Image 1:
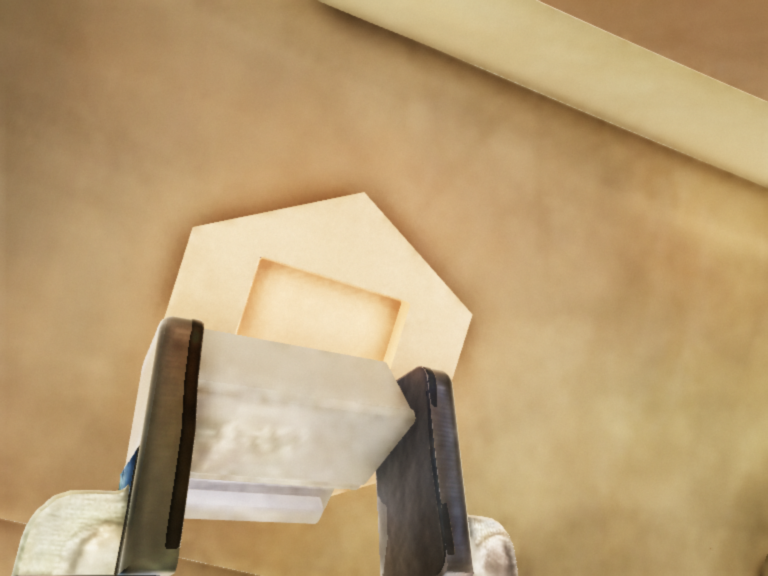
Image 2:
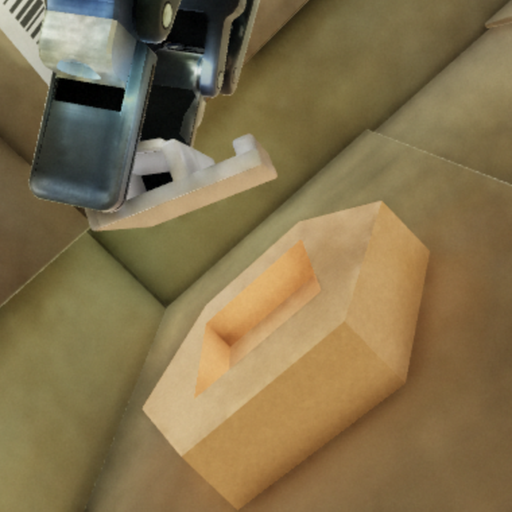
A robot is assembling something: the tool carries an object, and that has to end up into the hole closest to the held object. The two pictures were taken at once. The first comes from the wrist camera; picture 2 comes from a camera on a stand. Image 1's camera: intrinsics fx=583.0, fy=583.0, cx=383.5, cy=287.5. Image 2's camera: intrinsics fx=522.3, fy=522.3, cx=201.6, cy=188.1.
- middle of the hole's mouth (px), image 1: x=314, y=354
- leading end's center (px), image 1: x=263, y=423
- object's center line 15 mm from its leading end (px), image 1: x=273, y=474
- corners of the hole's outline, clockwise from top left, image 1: x=259, y=255, x=411, y=302, x=365, y=447, x=211, y=408
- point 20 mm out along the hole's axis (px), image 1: x=319, y=367
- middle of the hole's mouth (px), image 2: x=253, y=309
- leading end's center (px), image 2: x=196, y=201
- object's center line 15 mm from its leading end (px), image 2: x=176, y=148
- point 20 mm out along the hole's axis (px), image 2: x=205, y=261
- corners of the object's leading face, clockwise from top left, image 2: x=90, y=232, x=263, y=164, x=278, y=177, x=150, y=227
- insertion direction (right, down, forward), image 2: [0.70, 0.71, 0.08]
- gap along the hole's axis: 35 mm
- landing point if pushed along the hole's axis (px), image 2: x=288, y=294
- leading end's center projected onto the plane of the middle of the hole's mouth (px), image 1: x=266, y=387

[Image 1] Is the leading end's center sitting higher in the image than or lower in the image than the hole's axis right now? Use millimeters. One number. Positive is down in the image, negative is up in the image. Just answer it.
9

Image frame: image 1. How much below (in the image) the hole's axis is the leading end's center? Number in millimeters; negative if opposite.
9

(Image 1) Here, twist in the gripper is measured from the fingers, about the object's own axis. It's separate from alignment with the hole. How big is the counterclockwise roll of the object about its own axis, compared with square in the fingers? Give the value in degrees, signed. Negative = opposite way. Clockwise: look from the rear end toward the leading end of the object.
0.7

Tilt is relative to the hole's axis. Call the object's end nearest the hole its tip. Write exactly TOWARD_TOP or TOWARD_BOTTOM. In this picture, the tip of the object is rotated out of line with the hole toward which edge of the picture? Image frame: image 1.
TOWARD_TOP

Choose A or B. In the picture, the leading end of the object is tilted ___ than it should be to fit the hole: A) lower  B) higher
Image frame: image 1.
B
